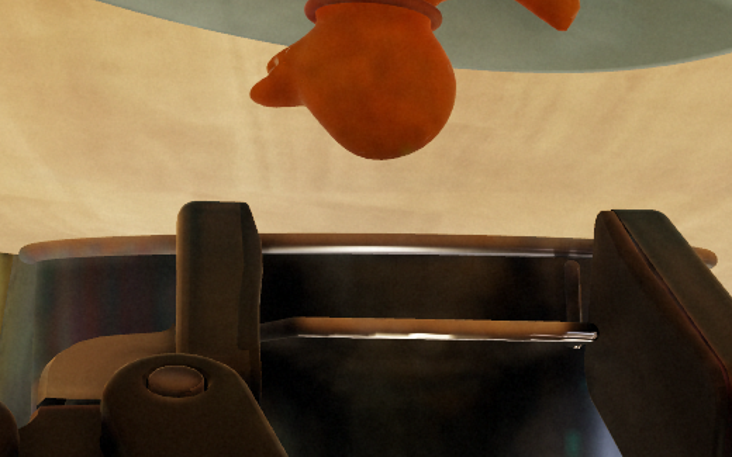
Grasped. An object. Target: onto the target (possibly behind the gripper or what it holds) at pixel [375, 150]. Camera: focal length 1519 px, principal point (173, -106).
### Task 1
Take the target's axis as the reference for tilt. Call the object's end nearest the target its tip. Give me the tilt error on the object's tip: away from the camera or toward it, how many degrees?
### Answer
Toward the camera, 6°

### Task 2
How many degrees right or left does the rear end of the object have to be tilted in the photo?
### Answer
6° left.

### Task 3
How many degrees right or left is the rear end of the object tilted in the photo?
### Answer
6° right.

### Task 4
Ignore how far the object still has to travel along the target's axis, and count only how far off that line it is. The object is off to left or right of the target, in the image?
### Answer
Left

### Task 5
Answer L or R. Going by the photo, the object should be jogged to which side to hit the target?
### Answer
R

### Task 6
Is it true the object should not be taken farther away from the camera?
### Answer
No

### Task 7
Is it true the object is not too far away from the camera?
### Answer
Yes

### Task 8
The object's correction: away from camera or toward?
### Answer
Away from the camera.
